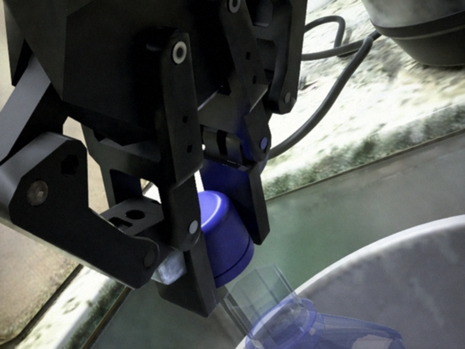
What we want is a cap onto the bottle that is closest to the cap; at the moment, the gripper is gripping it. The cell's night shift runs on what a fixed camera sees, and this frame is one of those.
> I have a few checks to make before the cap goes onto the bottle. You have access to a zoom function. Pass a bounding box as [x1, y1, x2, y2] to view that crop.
[120, 149, 320, 349]
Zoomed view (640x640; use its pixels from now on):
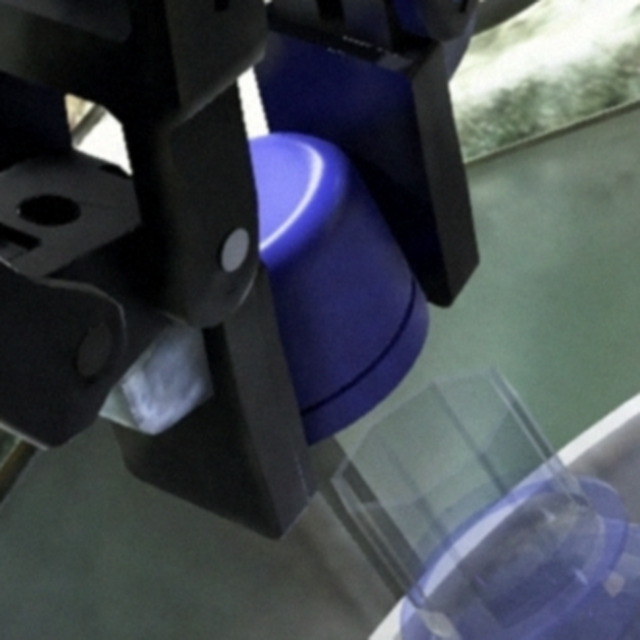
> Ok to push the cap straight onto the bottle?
Not yet. Swing the cap's tail end 4.8° left and 11.4° away from the camera, pivoting on its lower end. Move the cap 6 mm right and 5 mm away from the camera. Then guide it straight on.
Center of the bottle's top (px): (423, 437)
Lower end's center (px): (302, 358)
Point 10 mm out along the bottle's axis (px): (380, 374)
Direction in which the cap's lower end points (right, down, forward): [0.39, 0.79, 0.47]
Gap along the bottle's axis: 20 mm
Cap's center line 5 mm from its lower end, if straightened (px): (279, 324)
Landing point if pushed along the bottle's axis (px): (390, 485)
